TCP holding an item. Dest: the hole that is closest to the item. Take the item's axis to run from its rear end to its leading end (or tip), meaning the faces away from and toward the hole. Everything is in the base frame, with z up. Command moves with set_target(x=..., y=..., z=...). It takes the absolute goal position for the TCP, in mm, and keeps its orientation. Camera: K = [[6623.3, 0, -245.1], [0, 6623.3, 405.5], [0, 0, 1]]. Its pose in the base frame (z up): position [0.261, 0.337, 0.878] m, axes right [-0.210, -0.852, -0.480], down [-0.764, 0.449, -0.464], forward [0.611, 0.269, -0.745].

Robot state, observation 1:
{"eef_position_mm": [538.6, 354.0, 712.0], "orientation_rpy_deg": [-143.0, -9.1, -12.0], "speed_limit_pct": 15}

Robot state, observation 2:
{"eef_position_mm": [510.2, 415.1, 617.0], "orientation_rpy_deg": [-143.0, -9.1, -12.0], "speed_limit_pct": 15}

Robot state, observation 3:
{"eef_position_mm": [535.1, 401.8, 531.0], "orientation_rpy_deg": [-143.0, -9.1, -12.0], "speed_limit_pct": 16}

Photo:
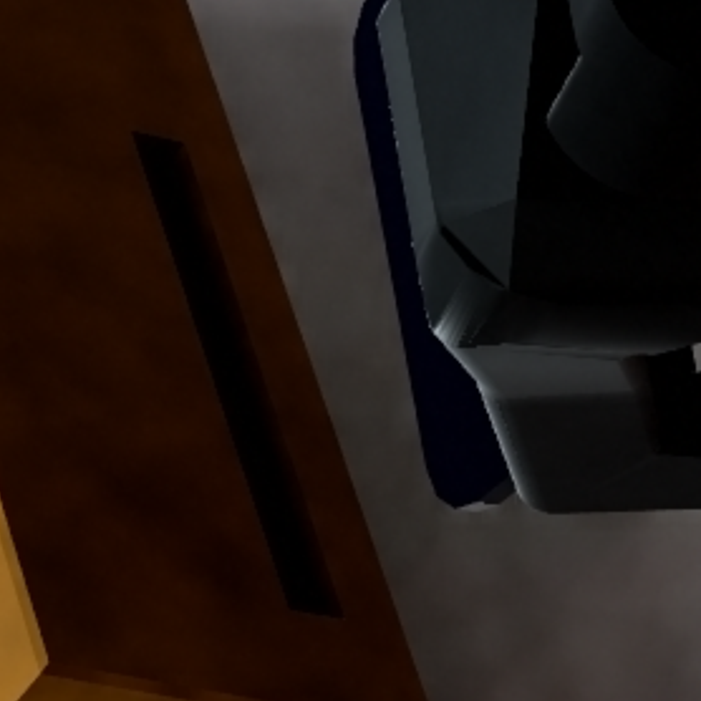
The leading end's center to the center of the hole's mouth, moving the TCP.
set_target(x=533.4, y=415.1, z=531.9)
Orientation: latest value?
[-143.0, -9.1, -12.0]
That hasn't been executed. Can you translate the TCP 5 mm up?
set_target(x=535.1, y=401.8, z=536.0)
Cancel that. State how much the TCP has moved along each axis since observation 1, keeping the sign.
[-3.5, 47.8, -181.0]
